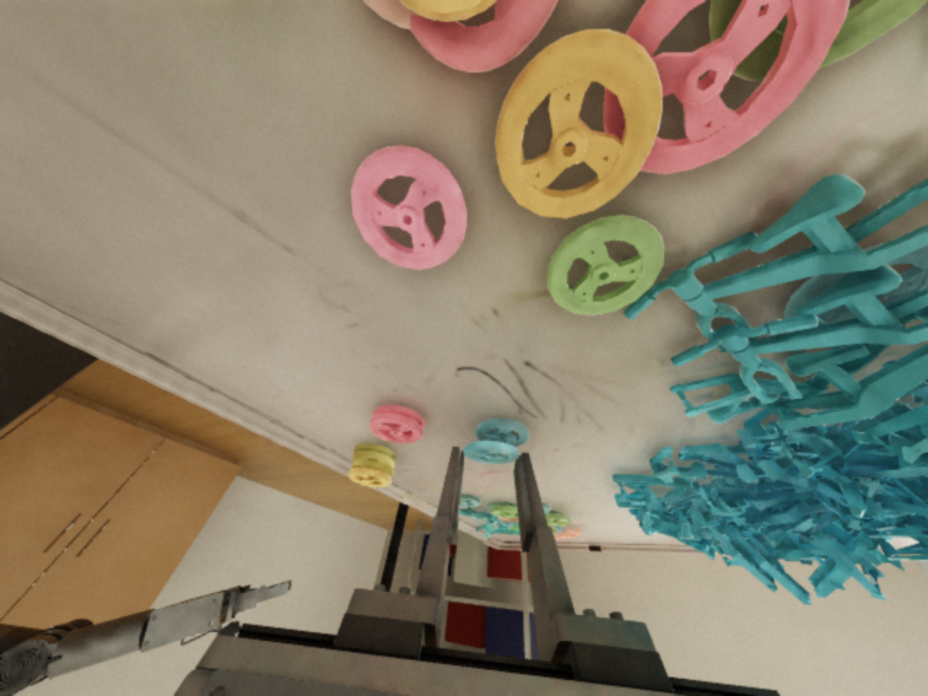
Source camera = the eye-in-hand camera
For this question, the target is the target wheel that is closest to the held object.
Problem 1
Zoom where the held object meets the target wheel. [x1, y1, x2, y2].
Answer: [410, 360, 560, 510]
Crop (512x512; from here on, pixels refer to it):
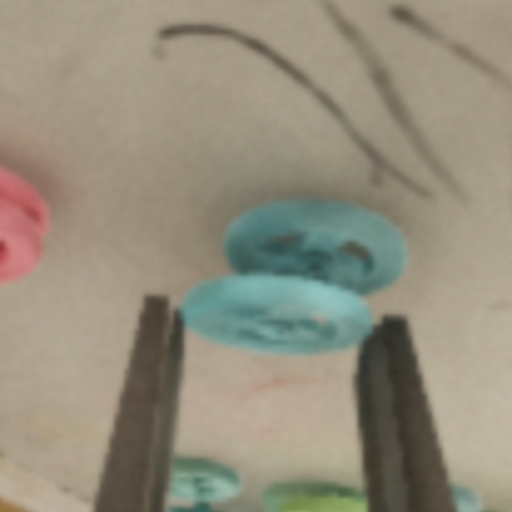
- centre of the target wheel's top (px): [314, 266]
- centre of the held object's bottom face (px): [276, 301]
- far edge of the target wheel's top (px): [312, 305]
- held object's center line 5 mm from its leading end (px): [275, 333]
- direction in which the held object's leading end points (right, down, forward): [0.09, -0.79, 0.61]
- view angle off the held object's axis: 73°
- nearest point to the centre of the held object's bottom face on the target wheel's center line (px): [313, 303]
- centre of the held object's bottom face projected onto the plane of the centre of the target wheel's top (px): [277, 265]
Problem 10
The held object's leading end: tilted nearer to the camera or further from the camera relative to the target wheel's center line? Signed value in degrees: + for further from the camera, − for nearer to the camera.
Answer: -6
